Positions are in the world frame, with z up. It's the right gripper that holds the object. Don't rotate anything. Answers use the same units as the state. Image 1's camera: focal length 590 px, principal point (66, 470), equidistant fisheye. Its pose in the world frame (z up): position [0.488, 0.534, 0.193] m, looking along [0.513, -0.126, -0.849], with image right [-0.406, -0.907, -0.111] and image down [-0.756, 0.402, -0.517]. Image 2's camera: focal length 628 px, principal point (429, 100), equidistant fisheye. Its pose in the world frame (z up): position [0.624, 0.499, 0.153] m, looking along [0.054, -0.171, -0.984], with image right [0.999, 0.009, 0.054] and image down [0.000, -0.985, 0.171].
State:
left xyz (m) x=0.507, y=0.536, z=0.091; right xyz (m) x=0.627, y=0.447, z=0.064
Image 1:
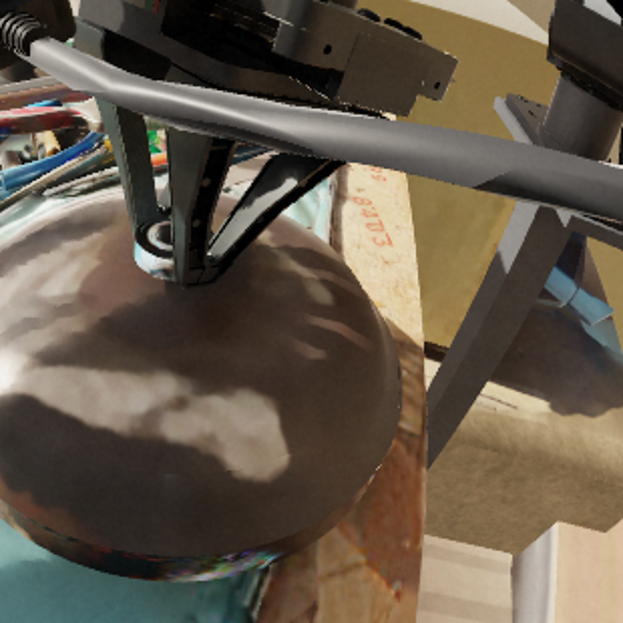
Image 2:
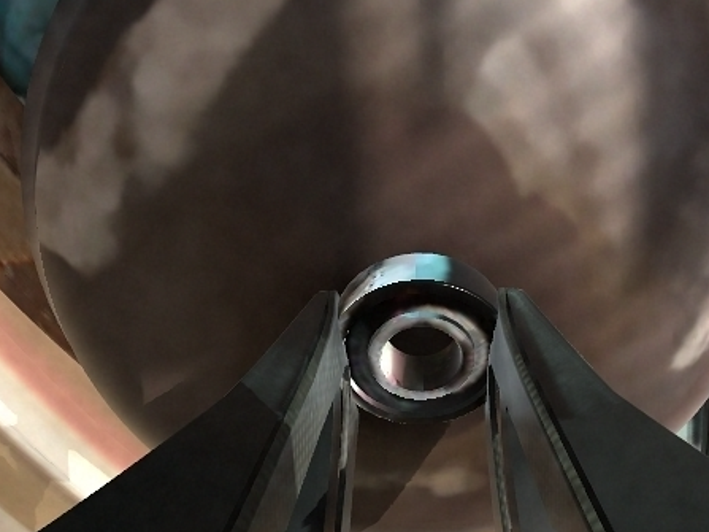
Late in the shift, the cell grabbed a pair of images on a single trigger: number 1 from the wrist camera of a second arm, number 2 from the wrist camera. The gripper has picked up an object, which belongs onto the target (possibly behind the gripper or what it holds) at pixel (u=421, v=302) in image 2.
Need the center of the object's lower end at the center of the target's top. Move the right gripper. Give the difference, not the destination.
x=0.001, y=0.001, z=-0.006
